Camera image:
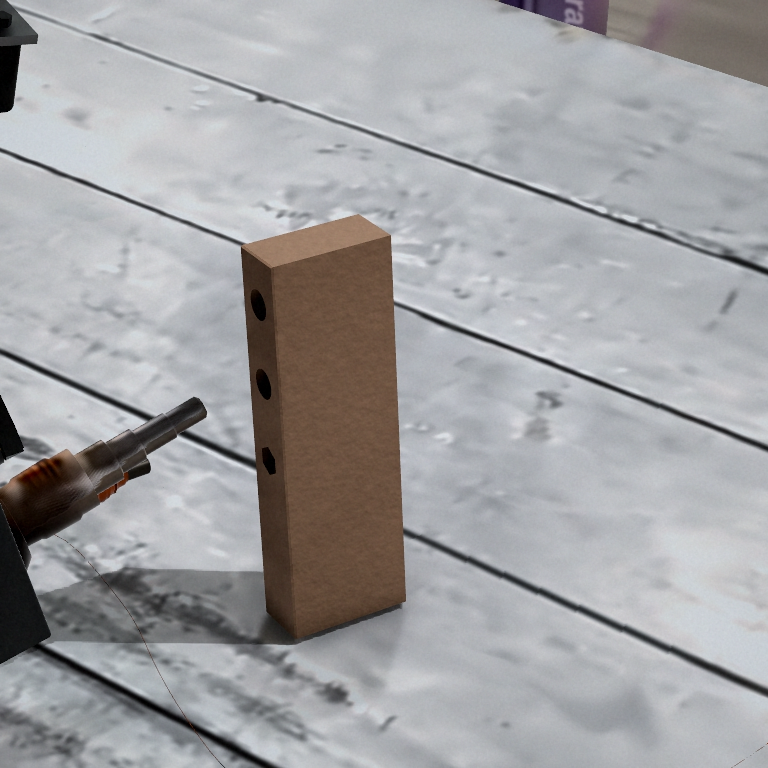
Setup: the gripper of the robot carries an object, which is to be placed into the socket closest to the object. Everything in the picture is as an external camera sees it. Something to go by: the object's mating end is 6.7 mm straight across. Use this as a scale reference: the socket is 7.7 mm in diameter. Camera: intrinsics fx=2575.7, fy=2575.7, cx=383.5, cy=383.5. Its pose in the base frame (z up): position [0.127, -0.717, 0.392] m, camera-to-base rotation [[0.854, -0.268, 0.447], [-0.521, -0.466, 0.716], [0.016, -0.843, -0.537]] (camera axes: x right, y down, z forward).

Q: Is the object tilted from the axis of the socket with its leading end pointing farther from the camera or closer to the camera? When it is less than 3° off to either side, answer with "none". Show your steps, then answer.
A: If it were straight, the object would be seen about 68° from end-on
It's seen about 80° from end-on
Its back end leans 80 - 68 = 12° farther from the camera, so its leading end points closer to the camera
Final answer: Closer
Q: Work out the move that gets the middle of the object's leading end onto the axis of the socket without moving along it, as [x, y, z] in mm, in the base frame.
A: [-0.1, -3.4, 3.4]
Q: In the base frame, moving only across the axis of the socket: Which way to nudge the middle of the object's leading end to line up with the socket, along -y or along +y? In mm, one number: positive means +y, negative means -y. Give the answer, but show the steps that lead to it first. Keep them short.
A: Move down in the image ≈ -0.8 mm, along [-0.01, -0.58, -0.81]
Move farther from the camera ≈ -4.8 mm, along [0.01, 0.81, -0.58]
y: -0.8 × -0.58 + -4.8 × 0.81 = -3.4 mm
Final answer: -3.4
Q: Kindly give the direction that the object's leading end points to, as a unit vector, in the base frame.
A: [0.95, -0.03, 0.31]
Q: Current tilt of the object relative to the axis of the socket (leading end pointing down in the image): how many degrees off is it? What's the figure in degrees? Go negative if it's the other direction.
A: -14
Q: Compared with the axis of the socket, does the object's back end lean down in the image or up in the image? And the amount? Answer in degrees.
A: Down, 14°
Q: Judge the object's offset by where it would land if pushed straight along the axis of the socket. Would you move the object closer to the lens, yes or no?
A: Yes
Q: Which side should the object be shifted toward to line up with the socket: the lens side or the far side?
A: the lens side
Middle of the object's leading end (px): (202, 405)
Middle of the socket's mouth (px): (263, 384)
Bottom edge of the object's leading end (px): (208, 416)
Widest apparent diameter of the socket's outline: 32 px
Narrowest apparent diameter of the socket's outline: 13 px
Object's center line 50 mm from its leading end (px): (17, 515)
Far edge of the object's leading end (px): (199, 405)
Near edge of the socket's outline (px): (269, 382)
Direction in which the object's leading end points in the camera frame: [0.83, -0.50, 0.23]
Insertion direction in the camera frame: [0.86, -0.26, 0.43]
